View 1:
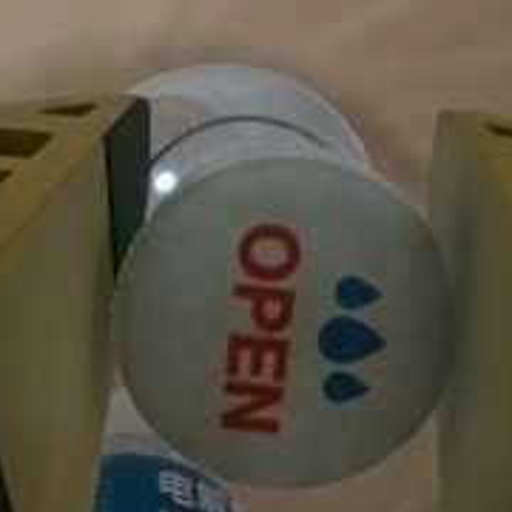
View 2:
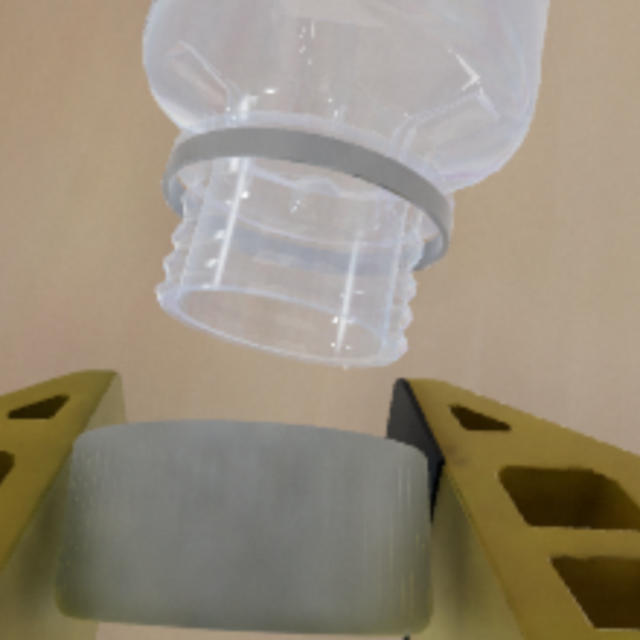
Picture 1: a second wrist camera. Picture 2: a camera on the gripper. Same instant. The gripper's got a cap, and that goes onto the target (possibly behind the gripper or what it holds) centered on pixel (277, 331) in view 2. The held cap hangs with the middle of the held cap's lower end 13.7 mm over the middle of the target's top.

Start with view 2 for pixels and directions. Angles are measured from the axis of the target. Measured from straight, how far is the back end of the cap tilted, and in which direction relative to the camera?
5°, toward the camera

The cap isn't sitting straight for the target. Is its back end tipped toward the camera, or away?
Toward
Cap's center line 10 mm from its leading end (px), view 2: (244,566)
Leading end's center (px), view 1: (284,299)
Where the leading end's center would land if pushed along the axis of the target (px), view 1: (262,281)
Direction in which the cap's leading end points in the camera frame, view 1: [-0.03, 0.04, 1.00]

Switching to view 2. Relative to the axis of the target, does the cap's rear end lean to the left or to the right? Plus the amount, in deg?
Right, 10°
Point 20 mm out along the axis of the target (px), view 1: (300,276)
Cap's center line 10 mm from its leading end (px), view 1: (285,322)
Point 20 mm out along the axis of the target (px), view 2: (234,522)
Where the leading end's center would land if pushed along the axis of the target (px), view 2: (279,323)
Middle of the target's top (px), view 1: (265,253)

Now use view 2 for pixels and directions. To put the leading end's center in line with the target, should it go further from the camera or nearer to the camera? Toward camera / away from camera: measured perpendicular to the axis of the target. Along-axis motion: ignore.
Further
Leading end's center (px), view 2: (250,455)

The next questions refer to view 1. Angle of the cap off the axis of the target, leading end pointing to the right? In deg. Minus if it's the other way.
11

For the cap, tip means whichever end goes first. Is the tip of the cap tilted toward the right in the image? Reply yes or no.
yes

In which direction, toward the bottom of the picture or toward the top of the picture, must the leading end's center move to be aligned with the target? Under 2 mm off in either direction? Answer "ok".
Up

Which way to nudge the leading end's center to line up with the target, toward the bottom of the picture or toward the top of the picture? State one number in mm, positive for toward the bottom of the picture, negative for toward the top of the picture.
-3.5
